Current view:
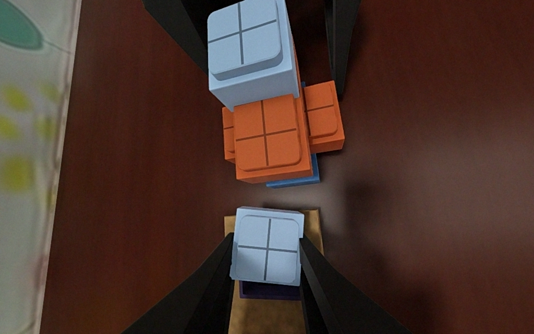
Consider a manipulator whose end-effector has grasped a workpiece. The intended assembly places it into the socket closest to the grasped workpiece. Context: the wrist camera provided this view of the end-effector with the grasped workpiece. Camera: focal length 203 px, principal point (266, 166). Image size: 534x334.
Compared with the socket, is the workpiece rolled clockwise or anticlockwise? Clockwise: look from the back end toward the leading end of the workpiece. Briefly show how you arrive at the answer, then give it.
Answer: Across its leading end, its midline runs from (238, 234) to (296, 240)
Matched to the socket, that would run from (238, 240) to (296, 235)
So it's rolled about 10° clockwise
So: clockwise

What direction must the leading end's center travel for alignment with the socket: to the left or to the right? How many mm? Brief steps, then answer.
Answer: Leading end at (267, 237), socket at (269, 261)
Gap along the axis ≈ 6.5 mm
Pushed straight in, it lands at (270, 235)
Its miss has a component of 1.0 px to the right
Scale that way ≈ 1.68 px/mm
Offset = 1.0 / 1.68 = 0.6 mm
So: left, 0.6 mm

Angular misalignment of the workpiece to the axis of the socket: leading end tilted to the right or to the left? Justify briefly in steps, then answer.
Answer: Leading end at (267, 237)
20 mm back along its center line: (267, 246)
If it were straight, that would be at (255, 244)
The difference has a component of 11.3 px to the right
At about 2.1 px/mm, that's 11.3 / 2.1 = 5.4 mm
Its back end leans asin(5.4 / 20) = 16° that way, so its leading end points to the left
So: left

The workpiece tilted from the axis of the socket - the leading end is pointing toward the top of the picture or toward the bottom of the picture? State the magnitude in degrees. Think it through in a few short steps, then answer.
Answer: Leading end at (267, 237)
20 mm back along its center line: (267, 246)
If it were straight, that would be at (255, 244)
The difference has a component of 1.8 px toward the bottom of the picture
At about 2.32 px/mm, that's 1.8 / 2.32 = 0.8 mm
Its back end leans asin(0.8 / 20) = 2° that way, so its leading end points toward the top of the picture
So: up, 2°

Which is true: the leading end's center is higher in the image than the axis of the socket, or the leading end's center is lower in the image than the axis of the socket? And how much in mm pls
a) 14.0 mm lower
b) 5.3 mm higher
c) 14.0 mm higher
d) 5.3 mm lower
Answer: c

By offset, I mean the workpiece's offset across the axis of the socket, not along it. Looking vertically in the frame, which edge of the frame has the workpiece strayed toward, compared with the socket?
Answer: The top edge

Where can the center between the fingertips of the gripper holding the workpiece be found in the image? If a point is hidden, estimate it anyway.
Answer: (265, 240)

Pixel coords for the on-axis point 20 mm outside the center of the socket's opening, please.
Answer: (258, 273)

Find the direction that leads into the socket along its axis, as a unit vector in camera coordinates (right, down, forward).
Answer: [0.27, 0.17, 0.95]

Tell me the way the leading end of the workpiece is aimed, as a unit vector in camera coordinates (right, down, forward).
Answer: [0.01, 0.14, 0.99]

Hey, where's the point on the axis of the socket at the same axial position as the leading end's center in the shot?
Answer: (266, 264)
